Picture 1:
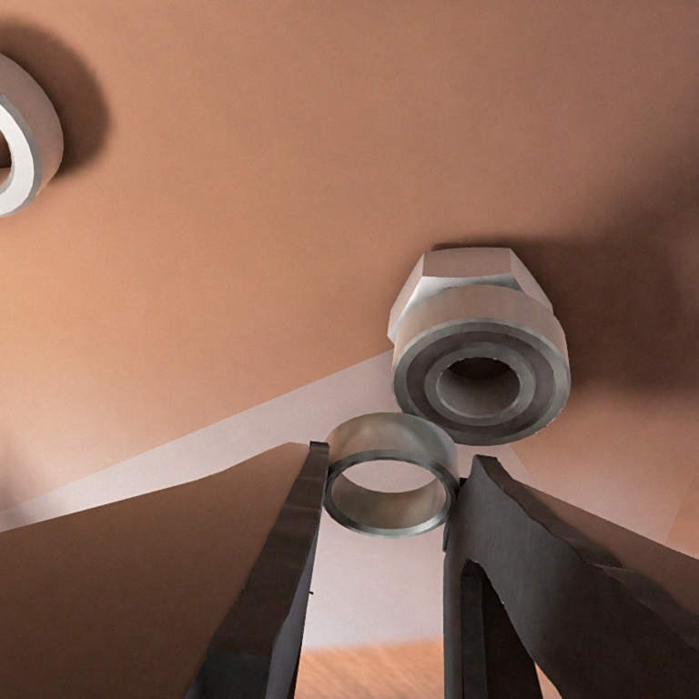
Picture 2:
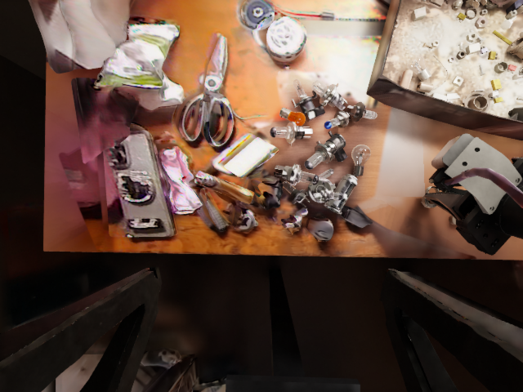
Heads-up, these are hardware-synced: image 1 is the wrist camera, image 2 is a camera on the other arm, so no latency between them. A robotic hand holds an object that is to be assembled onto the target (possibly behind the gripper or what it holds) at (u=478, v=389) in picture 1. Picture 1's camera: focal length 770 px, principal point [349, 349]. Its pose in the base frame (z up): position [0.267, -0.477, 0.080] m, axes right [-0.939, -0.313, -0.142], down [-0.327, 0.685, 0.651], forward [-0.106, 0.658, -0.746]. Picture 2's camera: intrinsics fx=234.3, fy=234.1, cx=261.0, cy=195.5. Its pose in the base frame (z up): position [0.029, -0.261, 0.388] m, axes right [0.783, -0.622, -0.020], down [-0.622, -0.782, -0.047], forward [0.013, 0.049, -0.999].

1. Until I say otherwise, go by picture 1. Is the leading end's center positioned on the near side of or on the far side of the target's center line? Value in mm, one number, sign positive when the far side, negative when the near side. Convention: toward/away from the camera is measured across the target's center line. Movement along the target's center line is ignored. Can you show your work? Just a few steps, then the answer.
Picture 1: leading end at [389, 455], target at [478, 389]
Picture 2: leading end at [430, 192], target at [431, 201]
Let g be the gap along the axis, d the offset away from picture 1's camera, and s the offset to the right in picture 1
s ≈ -10.3 mm
In picture 1 it looks 8.9 mm out along the axis: 0.69 g + 0.72 d + 0.06 s = 8.9
In picture 2 it looks -0.5 mm out along the axis: 0.57 g - 0.68 d - 0.46 s = -0.5
Solving: g = 3.1 mm, d = 10.3 mm
Final answer: 10.3

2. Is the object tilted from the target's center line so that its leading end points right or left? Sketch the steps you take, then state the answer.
Leading end at [389, 455]
10 mm back along its center line: [387, 520]
If it were straight, that would be at [381, 518]
The difference has a component of 6.4 px right
At about 8.42 px/mm, that's 6.4 / 8.42 = 0.8 mm
Its back end leans asin(0.8 / 10) = 5° that way, so its leading end points left
Final answer: Left
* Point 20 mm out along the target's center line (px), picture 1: [475, 524]
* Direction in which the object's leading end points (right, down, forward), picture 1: [0.07, -0.67, 0.74]
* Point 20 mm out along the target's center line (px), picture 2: [441, 200]
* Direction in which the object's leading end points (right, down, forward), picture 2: [0.08, 0.00, 1.00]
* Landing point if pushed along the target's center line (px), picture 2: [429, 192]
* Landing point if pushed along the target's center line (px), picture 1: [392, 438]

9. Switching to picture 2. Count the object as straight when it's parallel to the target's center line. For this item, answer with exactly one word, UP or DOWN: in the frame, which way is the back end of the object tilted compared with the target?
DOWN
